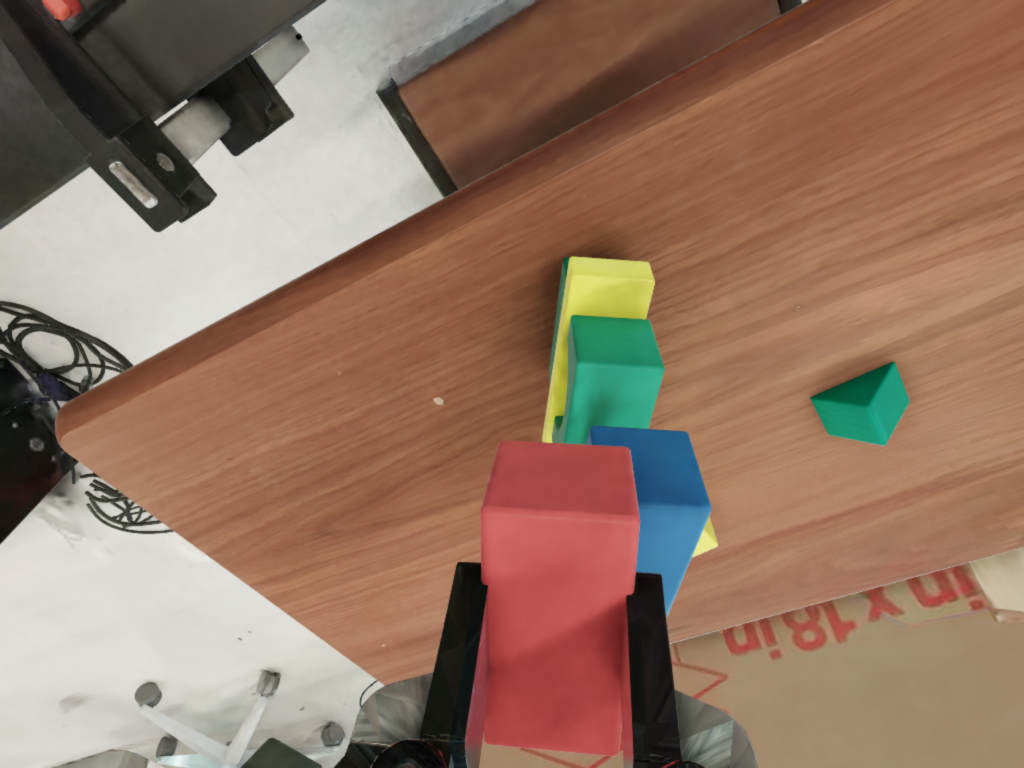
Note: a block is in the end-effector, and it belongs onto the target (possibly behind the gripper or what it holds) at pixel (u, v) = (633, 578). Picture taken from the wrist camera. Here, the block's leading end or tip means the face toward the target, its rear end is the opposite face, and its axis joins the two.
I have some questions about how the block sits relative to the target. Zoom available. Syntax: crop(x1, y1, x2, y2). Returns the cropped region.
crop(330, 148, 950, 768)
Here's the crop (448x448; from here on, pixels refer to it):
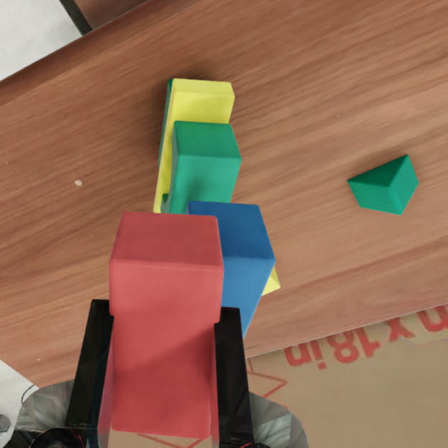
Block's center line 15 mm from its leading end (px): [164, 323]
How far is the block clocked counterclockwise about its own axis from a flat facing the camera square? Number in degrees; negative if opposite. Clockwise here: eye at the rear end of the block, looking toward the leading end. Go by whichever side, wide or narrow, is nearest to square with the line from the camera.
1
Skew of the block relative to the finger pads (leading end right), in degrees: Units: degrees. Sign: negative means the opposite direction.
0
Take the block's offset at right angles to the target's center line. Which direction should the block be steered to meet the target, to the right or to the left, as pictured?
It should be steered to the right.
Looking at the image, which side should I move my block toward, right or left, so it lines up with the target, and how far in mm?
Right, 18.0 mm
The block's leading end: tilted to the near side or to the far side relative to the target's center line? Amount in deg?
18 deg to the far side
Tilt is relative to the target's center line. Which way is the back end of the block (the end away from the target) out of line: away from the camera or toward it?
Toward it
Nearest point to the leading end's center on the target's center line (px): [224, 337]
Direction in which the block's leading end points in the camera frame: [0.11, -0.37, 0.92]
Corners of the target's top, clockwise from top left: [195, 256], [278, 261], [238, 354], [171, 351]
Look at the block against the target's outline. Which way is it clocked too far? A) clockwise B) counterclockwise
B
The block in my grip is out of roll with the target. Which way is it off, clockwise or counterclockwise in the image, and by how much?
Counterclockwise, by 6°.
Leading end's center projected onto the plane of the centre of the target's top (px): [164, 265]
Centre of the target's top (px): [219, 310]
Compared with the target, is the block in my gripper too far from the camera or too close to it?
It's too close to the camera.
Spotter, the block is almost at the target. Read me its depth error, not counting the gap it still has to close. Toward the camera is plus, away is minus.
+29.7 mm
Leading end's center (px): [166, 293]
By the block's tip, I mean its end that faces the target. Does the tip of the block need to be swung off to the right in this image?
No.
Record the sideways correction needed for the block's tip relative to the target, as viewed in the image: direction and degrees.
Left, 4°
